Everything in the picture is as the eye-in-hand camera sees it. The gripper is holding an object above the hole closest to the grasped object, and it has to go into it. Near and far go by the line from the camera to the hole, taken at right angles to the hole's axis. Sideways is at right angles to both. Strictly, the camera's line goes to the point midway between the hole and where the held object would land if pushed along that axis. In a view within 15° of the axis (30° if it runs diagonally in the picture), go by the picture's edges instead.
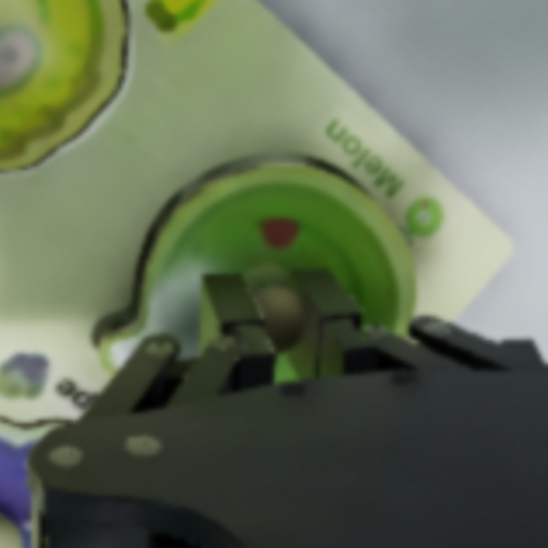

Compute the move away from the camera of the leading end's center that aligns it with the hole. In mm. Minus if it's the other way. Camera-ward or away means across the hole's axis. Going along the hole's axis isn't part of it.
-0.6
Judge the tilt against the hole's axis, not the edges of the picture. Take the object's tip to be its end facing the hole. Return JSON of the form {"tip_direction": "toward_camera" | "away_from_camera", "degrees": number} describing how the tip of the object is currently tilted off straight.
{"tip_direction": "away_from_camera", "degrees": 10.3}
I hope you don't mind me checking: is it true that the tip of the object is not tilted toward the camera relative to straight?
Yes
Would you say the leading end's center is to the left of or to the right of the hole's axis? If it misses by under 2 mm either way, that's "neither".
neither
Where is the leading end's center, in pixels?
[257, 323]
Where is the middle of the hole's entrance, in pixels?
[248, 306]
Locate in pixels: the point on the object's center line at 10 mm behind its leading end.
[269, 339]
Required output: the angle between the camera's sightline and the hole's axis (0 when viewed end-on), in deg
30.3°
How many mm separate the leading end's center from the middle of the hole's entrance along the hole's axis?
6.6 mm
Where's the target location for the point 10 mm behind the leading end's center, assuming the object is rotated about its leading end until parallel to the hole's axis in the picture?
[274, 346]
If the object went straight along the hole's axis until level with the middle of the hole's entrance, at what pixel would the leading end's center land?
[247, 310]
